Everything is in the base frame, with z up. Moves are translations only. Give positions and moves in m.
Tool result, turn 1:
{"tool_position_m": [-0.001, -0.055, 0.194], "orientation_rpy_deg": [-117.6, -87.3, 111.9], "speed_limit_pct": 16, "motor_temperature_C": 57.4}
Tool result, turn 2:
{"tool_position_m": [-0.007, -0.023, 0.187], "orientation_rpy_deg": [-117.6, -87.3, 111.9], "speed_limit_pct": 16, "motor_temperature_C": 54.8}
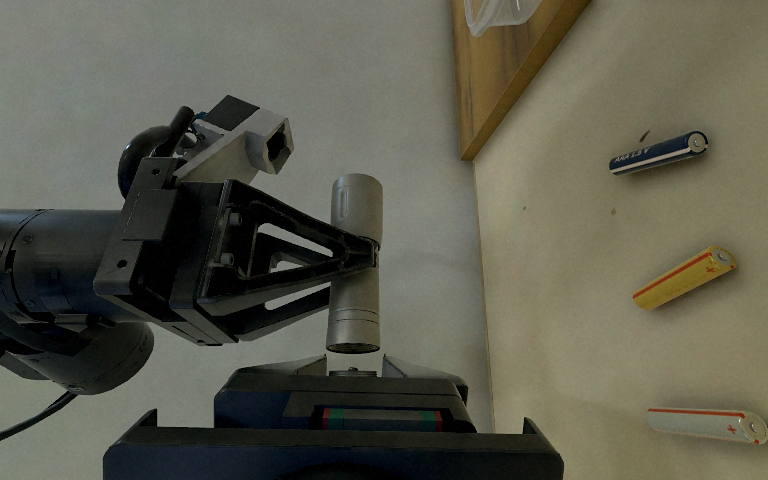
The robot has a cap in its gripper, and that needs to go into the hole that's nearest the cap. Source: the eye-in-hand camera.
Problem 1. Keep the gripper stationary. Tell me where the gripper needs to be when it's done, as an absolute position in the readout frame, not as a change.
[-0.007, -0.023, 0.187]

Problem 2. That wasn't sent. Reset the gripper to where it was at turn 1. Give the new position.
[-0.001, -0.055, 0.194]
